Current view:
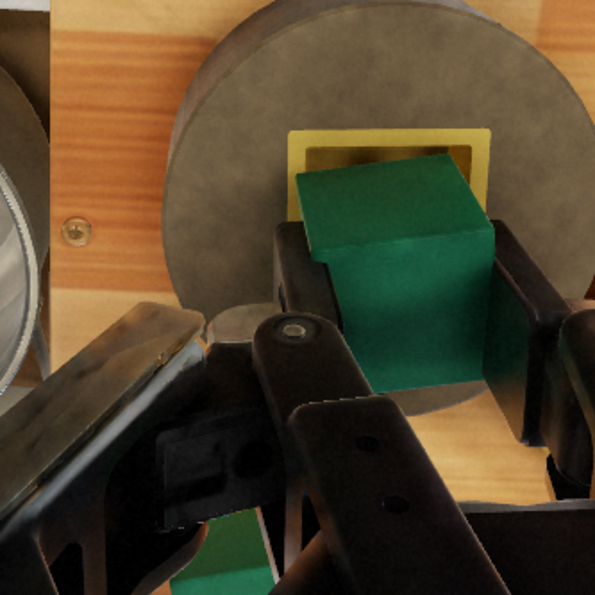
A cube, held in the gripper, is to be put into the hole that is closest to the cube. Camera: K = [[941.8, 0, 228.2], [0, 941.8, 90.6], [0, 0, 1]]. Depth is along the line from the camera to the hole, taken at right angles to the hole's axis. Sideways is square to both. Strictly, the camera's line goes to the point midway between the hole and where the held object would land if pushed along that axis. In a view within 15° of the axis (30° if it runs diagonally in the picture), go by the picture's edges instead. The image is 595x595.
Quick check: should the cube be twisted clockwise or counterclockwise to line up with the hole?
clockwise
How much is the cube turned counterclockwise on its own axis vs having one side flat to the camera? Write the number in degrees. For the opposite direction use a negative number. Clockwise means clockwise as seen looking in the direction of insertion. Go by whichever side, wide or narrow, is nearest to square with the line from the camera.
-13
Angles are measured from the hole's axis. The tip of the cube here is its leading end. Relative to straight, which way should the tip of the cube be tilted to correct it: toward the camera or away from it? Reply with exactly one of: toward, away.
away
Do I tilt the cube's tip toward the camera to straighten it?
No.
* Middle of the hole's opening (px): (386, 223)
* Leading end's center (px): (378, 230)
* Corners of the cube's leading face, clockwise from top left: (294, 172), (450, 151), (457, 285), (310, 304)
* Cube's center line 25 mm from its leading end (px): (404, 303)
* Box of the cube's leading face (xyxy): [294, 151, 457, 304]
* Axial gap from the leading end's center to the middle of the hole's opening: 2 mm
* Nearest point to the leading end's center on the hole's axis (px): (387, 227)
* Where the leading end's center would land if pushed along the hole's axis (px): (376, 226)
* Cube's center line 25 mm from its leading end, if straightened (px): (403, 290)
